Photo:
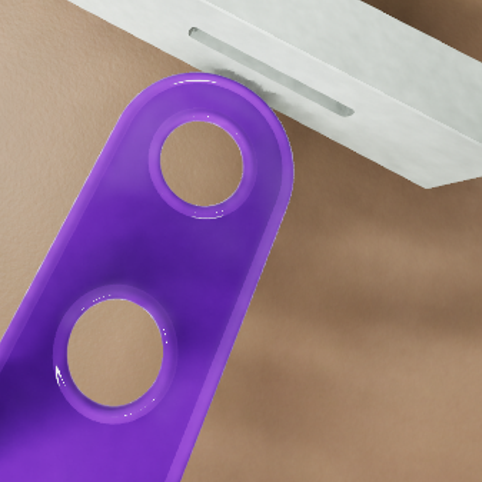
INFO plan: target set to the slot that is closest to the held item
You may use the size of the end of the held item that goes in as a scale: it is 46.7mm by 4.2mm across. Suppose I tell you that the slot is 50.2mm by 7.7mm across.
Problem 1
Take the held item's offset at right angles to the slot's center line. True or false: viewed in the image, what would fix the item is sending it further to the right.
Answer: True

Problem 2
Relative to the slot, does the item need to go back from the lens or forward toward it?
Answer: Forward toward the lens, 10.2 mm.

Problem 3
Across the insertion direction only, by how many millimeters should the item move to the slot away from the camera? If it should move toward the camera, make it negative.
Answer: -10.2 mm

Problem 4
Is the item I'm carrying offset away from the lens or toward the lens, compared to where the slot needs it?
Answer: It's offset away from the lens.
